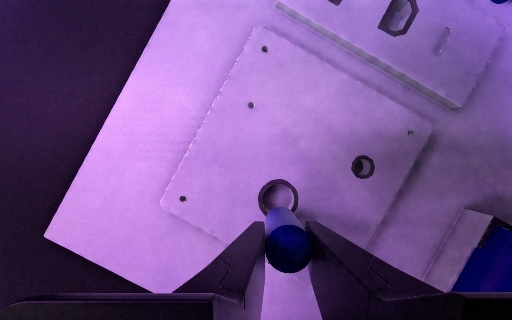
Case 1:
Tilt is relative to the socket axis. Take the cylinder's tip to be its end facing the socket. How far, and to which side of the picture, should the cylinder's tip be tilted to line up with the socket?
4° to the left

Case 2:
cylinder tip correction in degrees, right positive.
-4

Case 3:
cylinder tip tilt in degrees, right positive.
4

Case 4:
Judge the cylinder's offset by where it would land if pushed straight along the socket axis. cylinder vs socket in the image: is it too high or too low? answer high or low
low

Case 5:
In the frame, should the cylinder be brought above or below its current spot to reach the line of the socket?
Above

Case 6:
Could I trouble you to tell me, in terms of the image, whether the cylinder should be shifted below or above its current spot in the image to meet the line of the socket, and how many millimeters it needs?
Above, 10 mm

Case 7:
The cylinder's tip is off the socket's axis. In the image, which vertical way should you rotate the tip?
Up
